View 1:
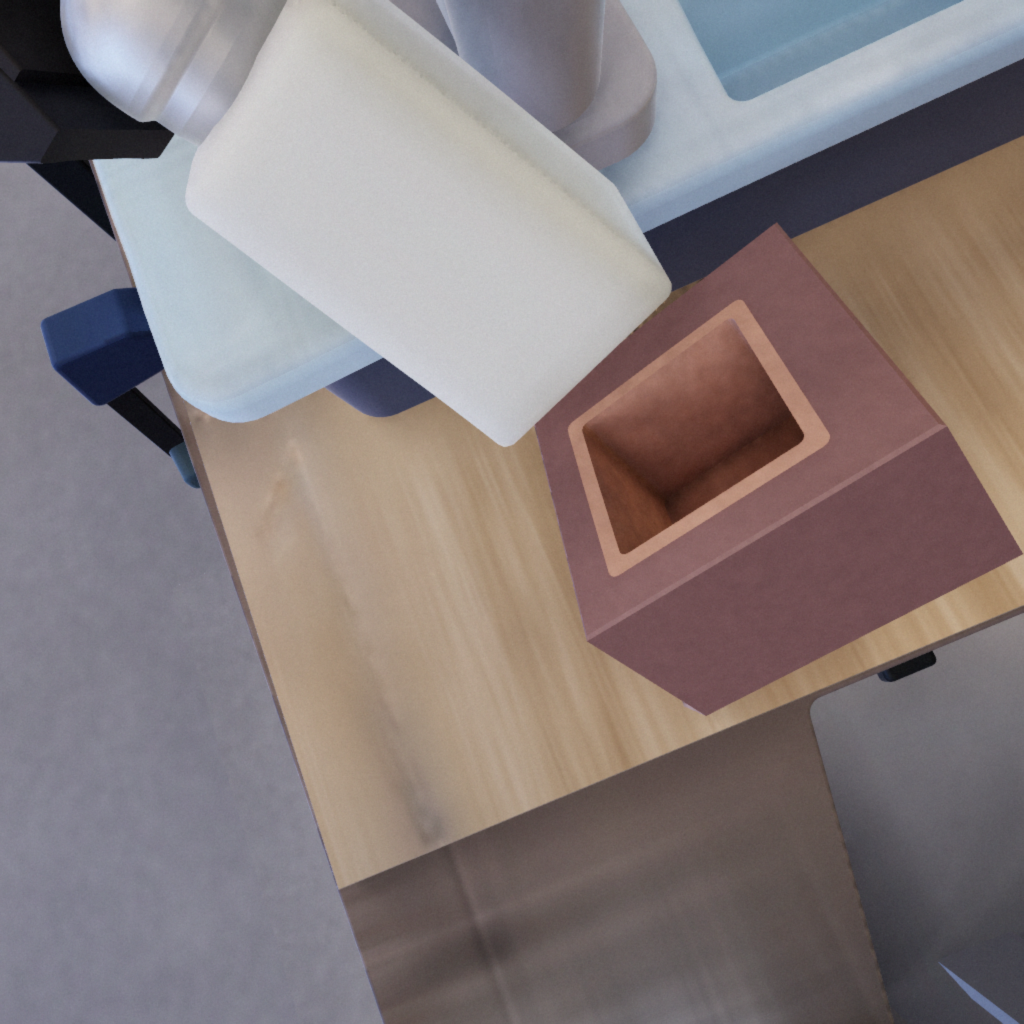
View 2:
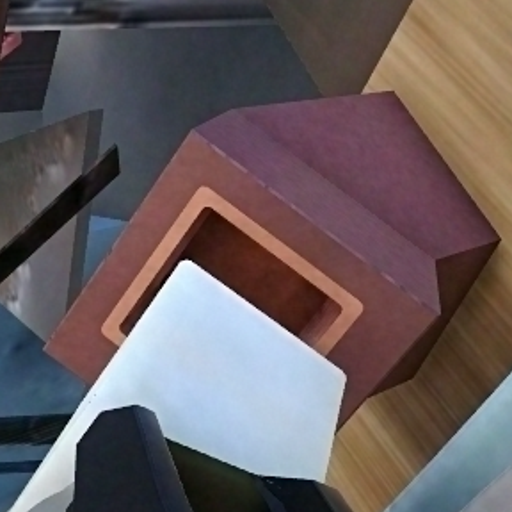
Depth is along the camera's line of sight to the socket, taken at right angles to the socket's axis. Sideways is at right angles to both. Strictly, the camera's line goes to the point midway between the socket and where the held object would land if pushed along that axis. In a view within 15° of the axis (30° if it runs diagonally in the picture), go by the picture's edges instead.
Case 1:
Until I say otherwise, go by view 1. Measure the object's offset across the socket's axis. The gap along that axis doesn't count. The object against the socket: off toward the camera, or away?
away

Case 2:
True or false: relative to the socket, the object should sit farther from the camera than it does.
False

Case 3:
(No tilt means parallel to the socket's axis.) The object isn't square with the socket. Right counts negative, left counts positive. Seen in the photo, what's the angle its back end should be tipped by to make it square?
-6°
